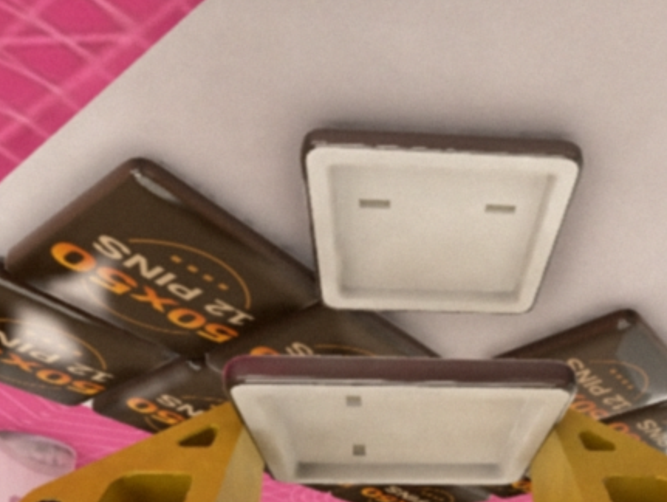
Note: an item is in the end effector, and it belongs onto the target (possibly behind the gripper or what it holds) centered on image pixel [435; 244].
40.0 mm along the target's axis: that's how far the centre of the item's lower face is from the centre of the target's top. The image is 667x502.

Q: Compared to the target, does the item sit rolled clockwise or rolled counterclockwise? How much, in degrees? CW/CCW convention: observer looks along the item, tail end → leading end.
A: 0.8° counterclockwise

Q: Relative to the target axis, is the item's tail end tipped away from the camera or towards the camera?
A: Away

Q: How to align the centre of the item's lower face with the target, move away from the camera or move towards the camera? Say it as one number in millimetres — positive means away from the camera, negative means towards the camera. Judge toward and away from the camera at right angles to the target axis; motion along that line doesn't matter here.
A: 6

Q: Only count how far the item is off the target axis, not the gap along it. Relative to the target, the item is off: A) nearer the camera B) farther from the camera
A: A

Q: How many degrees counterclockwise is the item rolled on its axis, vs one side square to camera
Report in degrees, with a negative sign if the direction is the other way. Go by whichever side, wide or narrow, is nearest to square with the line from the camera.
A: -1.0

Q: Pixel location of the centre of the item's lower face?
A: (400, 410)

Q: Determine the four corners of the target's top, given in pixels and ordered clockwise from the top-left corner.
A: (296, 141), (592, 156), (533, 317), (318, 311)

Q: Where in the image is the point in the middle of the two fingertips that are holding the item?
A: (399, 421)

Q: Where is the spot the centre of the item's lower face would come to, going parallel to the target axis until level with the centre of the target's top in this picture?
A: (400, 225)

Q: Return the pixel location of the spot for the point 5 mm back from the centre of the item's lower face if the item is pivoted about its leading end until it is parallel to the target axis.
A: (400, 436)

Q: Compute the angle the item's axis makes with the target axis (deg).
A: 3.6
